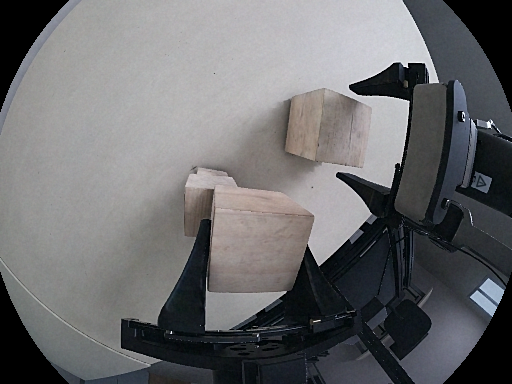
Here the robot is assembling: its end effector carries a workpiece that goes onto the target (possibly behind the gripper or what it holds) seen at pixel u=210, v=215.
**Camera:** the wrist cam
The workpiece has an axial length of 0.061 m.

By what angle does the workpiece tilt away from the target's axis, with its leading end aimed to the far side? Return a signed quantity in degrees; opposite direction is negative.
+6
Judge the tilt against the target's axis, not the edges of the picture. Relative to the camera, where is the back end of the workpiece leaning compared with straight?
Toward the camera
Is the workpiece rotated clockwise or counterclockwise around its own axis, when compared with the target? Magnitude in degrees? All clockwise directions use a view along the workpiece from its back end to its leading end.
2 degrees clockwise
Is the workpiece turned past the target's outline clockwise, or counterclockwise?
clockwise
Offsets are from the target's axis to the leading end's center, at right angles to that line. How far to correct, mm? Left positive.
28.1 mm
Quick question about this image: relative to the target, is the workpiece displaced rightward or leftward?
It's displaced rightward.
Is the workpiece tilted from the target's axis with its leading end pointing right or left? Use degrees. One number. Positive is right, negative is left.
+2
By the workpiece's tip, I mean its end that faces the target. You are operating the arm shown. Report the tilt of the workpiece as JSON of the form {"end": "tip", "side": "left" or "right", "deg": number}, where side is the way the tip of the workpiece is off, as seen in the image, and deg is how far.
{"end": "tip", "side": "right", "deg": 2}
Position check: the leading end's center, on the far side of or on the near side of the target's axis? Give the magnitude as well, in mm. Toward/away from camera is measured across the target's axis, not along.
10.5 mm to the far side
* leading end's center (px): [244, 220]
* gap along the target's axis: 6.8 mm
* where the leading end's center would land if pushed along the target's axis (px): [242, 217]
